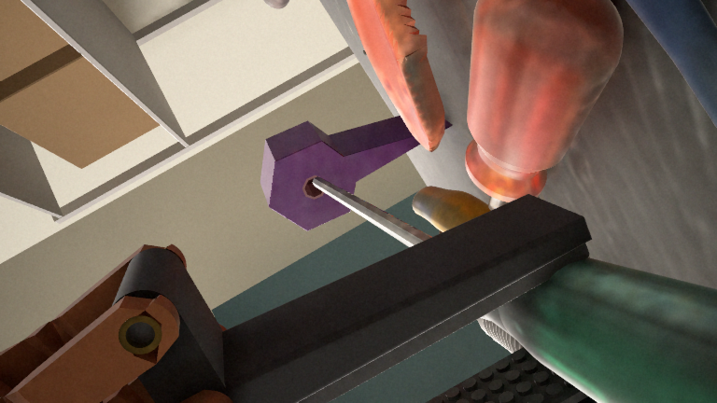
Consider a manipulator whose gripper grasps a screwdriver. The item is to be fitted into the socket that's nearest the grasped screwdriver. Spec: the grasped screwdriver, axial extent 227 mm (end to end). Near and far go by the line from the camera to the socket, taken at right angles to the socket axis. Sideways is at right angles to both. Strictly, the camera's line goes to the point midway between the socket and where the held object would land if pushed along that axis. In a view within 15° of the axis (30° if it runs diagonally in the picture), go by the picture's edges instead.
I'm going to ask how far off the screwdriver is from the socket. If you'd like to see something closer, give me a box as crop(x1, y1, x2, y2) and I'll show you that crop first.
crop(240, 110, 350, 220)
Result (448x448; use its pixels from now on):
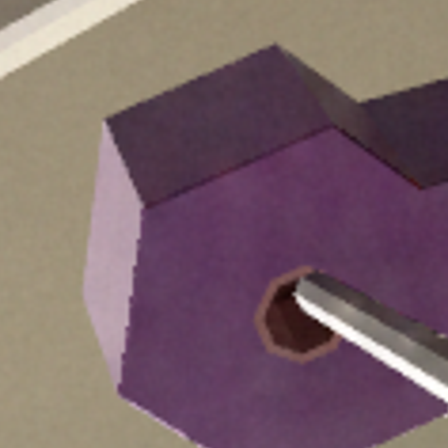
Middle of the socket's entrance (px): (303, 315)
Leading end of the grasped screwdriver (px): (315, 292)
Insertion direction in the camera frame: [-0.27, -0.40, 0.88]
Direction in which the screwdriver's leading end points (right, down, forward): [-0.34, -0.16, 0.93]
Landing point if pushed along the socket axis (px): (293, 253)

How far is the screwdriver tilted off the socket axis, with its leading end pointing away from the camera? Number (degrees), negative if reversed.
11

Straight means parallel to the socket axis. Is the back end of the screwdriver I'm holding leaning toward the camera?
Yes.

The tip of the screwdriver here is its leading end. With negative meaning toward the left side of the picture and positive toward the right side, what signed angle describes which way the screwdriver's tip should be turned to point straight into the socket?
+10°

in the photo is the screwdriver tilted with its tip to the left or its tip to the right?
left

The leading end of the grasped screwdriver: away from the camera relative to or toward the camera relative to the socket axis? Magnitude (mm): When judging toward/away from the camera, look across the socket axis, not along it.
8 mm toward

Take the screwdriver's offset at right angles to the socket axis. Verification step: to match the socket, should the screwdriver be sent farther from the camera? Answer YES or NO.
YES
